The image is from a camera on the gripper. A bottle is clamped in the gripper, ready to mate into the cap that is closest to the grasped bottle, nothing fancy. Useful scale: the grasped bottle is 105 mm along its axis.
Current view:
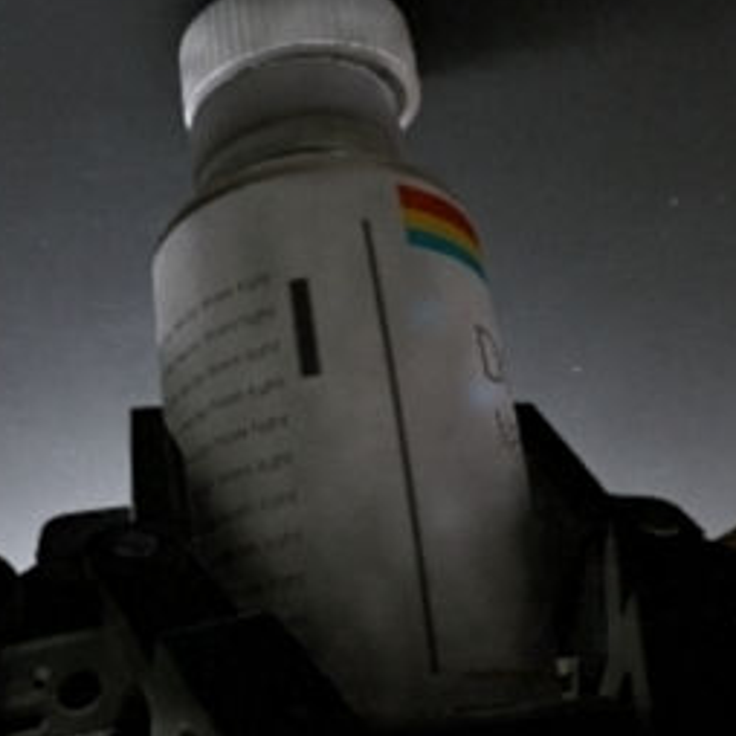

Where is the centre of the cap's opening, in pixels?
[303, 112]
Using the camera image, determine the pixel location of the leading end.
[293, 126]
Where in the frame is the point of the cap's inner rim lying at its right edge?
[407, 99]
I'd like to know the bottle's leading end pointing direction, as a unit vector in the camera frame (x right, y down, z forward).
[-0.05, -0.91, 0.42]
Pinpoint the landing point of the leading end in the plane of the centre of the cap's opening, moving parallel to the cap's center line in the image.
[291, 113]
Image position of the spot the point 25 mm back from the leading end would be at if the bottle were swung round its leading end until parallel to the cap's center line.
[312, 262]
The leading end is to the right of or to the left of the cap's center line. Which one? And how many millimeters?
2 mm left
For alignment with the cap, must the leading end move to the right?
yes
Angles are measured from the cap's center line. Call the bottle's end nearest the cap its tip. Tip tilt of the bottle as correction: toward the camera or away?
As correction, the tip should be tilted 6° toward the camera.
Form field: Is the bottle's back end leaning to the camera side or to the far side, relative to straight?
The back end leans 6° to the camera side.
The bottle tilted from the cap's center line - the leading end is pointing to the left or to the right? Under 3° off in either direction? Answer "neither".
neither
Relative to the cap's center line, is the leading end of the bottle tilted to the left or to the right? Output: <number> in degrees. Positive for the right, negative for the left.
-1
